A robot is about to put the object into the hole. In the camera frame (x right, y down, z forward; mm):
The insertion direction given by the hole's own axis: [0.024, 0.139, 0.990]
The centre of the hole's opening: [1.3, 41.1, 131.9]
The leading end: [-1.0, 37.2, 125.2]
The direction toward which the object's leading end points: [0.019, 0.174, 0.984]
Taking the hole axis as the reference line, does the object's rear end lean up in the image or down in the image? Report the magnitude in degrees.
2° up

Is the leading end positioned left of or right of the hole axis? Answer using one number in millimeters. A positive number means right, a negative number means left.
-2

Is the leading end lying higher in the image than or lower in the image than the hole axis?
Higher
